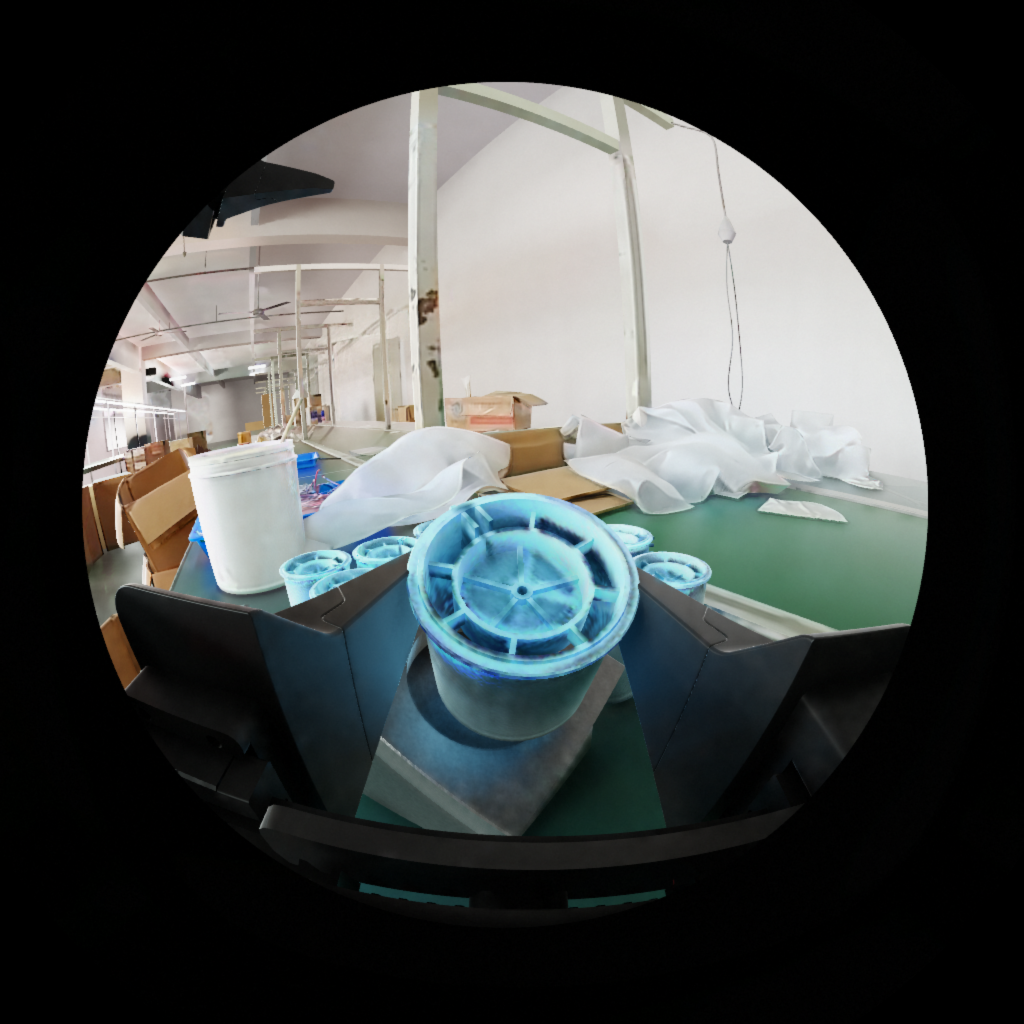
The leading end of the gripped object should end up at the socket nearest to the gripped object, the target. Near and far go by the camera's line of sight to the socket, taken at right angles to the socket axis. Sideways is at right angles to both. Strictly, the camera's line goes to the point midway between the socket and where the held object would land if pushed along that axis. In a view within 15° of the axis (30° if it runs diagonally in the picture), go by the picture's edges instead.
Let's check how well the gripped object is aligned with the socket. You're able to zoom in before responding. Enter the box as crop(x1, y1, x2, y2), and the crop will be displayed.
crop(340, 490, 630, 780)
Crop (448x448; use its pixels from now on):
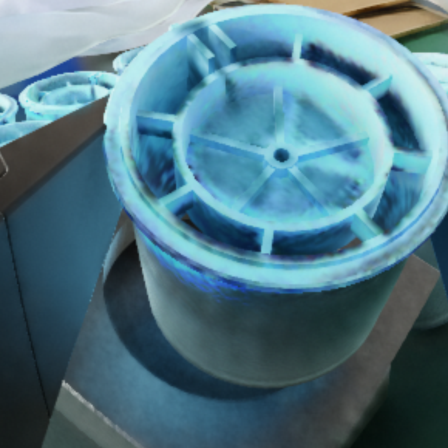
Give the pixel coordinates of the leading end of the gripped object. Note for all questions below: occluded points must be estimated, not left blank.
(265,278)
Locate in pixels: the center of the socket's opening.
(224,285)
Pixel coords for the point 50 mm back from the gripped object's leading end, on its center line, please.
(283,136)
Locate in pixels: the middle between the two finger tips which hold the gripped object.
(273,131)
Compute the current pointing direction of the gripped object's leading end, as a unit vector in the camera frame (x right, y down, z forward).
[-0.06, 0.74, 0.67]
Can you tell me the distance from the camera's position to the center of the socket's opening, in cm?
14.8 cm
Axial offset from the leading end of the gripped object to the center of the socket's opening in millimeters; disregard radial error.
6.0 mm
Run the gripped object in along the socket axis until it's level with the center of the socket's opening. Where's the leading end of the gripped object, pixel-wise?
(258,289)
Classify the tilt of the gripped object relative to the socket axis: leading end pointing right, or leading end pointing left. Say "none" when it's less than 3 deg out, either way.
right
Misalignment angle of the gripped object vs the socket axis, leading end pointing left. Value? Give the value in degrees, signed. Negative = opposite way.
-10
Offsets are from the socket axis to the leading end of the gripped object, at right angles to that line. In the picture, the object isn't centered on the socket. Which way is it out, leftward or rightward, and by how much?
Rightward, 7.2 mm
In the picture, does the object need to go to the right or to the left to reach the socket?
It needs to go to the left.
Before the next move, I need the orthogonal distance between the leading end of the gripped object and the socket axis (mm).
7.9 mm
